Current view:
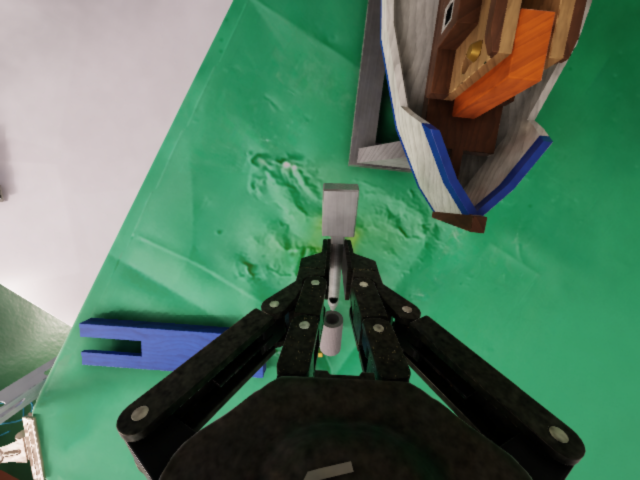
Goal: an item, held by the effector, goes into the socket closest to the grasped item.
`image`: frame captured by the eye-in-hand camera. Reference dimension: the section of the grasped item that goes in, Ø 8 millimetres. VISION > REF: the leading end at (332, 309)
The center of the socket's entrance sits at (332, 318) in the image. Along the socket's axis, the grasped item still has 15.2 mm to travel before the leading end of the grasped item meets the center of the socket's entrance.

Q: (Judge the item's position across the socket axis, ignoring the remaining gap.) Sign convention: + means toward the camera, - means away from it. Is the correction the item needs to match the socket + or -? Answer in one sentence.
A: The correction is -.
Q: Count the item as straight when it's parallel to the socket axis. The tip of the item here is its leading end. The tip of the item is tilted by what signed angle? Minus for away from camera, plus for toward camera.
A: -3.5°
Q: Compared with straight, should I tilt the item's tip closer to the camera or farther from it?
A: Closer to the camera.
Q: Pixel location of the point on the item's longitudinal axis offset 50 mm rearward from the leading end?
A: (336, 257)
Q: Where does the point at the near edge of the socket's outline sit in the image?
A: (331, 323)
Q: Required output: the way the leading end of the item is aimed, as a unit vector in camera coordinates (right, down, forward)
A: [-0.02, 0.81, 0.59]
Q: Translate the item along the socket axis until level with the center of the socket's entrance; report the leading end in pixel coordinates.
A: (331, 323)
